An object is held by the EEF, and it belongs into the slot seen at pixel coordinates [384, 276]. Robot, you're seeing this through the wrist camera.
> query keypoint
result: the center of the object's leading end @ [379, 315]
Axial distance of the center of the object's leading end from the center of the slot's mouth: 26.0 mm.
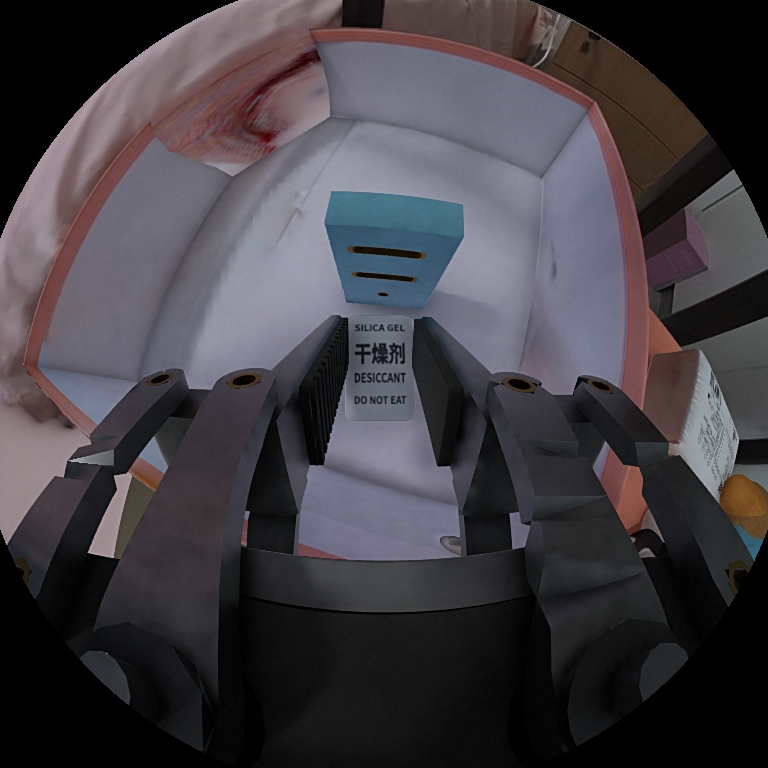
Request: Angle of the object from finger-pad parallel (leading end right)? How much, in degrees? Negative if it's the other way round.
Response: -1
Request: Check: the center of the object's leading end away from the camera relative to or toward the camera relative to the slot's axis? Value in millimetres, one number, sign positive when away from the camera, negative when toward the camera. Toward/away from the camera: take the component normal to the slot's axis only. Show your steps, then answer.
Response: Leading end at [379, 315], slot at [384, 276]
Gap along the axis ≈ 26.0 mm
Pushed straight in, it lands at [385, 261]
Its miss has a component of 14.7 px toward the camera
Scale that way ≈ 0.88 px/mm
Offset = 14.7 / 0.88 = 16.7 mm
So: -16.7
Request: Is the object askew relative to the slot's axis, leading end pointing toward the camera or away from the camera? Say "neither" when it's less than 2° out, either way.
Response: away
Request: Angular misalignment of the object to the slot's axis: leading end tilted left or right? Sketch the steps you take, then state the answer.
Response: Leading end at [379, 315]
30 mm back along its center line: [380, 384]
If it were straight, that would be at [373, 384]
The difference has a component of 6.5 px right
At about 2.42 px/mm, that's 6.5 / 2.42 = 2.7 mm
Its tail end leans asin(2.7 / 30) = 5° that way, so its leading end points left
So: left
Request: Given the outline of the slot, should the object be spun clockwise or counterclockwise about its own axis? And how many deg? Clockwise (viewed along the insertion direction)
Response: 0°
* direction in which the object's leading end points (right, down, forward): [-0.01, -0.99, 0.12]
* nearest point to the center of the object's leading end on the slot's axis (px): [380, 324]
